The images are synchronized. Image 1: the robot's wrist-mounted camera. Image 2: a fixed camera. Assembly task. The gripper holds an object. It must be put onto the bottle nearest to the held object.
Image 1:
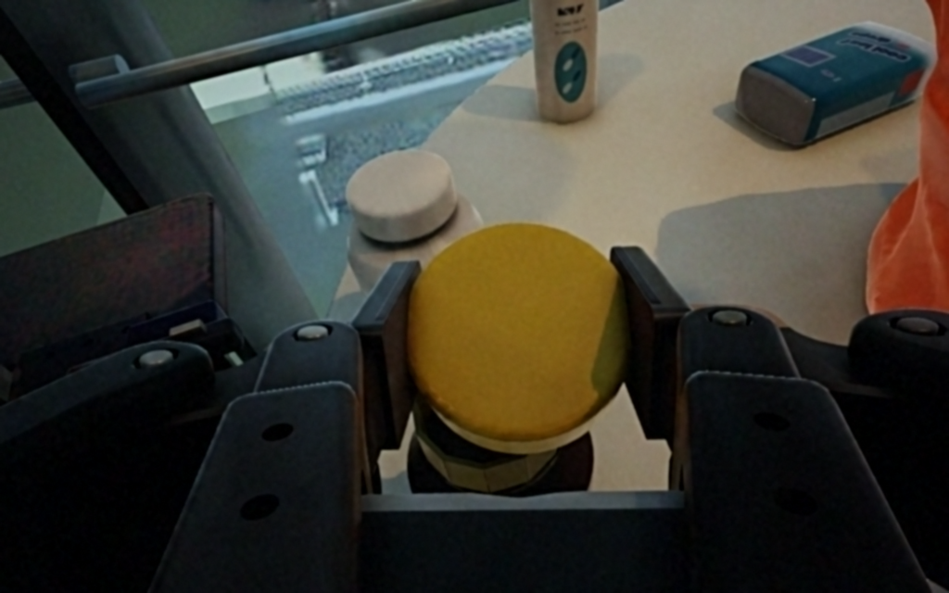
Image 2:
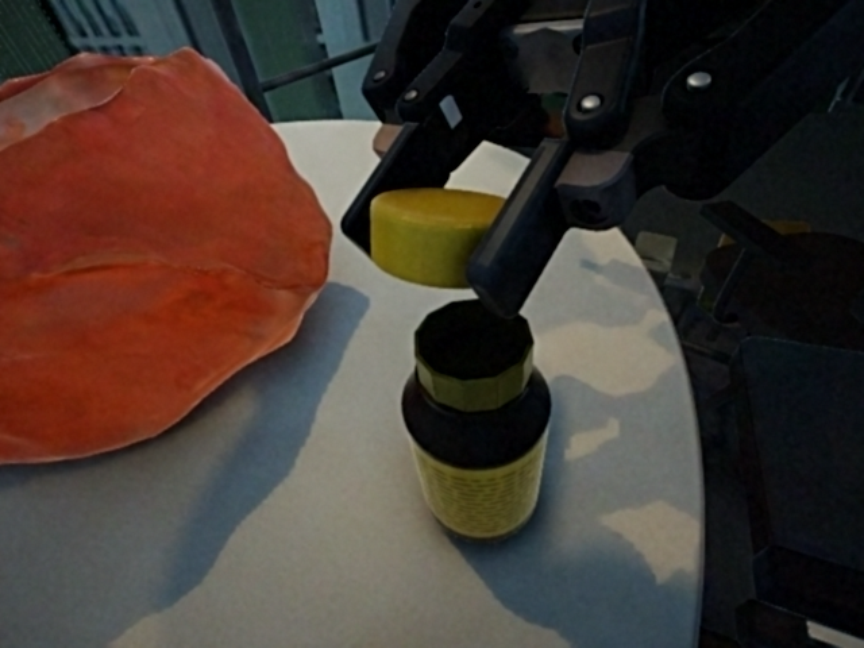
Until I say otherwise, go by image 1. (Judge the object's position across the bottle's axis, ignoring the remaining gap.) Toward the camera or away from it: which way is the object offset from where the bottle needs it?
Toward
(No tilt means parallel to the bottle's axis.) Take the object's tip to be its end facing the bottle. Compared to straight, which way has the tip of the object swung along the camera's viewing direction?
Away from the camera
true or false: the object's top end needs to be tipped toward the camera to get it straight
false
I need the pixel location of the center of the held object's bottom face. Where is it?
(518, 349)
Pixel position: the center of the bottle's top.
(484, 396)
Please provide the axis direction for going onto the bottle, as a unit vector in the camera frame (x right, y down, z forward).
[0.14, 0.66, 0.74]
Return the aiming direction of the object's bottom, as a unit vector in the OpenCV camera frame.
[0.09, 0.41, 0.91]
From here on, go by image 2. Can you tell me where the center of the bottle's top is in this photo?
(471, 336)
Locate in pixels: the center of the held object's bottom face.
(446, 261)
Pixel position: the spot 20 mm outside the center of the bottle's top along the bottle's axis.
(468, 284)
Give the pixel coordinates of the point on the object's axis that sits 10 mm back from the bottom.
(449, 226)
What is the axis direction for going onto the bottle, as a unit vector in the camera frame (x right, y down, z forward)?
[0.11, 0.72, 0.68]
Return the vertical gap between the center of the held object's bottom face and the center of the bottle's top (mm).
22 mm
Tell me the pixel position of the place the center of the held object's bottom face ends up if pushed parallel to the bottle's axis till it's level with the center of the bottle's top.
(452, 318)
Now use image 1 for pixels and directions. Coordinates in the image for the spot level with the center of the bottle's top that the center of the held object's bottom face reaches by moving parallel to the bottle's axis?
(526, 404)
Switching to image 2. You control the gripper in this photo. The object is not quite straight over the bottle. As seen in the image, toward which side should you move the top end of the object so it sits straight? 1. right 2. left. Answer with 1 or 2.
2
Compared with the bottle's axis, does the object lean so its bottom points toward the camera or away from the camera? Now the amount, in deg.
toward, 15°
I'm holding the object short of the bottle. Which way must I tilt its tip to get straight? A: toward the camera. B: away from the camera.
B
